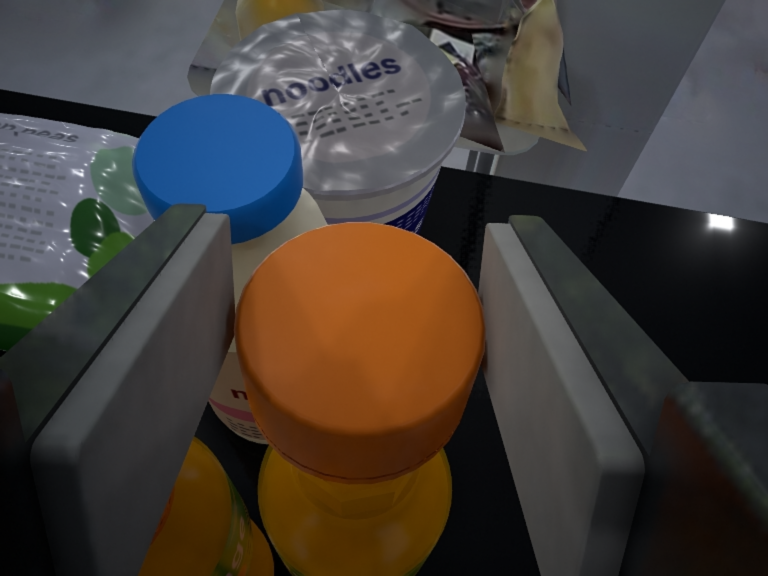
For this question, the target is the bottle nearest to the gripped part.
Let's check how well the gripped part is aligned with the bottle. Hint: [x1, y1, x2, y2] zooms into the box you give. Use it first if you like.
[120, 140, 530, 550]
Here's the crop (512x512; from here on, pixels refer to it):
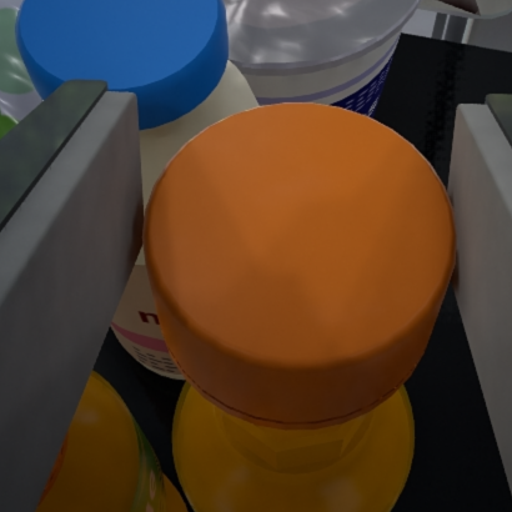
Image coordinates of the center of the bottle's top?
[295, 365]
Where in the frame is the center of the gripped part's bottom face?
[297, 295]
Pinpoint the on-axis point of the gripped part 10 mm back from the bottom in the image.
[299, 255]
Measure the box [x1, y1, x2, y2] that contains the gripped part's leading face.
[160, 183, 432, 431]
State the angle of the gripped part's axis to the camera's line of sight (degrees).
26
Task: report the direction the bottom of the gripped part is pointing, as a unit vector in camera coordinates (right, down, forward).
[-0.06, 0.56, 0.83]
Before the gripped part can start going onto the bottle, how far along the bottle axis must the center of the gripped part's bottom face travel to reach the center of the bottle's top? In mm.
35.9 mm
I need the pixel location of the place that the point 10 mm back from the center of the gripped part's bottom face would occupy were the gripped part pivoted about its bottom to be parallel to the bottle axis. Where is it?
[298, 259]
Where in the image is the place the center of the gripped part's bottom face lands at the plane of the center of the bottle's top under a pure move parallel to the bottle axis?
[295, 385]
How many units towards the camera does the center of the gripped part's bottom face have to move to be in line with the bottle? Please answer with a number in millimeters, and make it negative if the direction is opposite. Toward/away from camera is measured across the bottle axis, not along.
-3.2
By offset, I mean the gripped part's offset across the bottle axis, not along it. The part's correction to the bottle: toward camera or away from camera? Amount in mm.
Away from camera, 3.2 mm.
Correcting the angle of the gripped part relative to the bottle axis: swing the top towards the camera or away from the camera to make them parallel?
towards
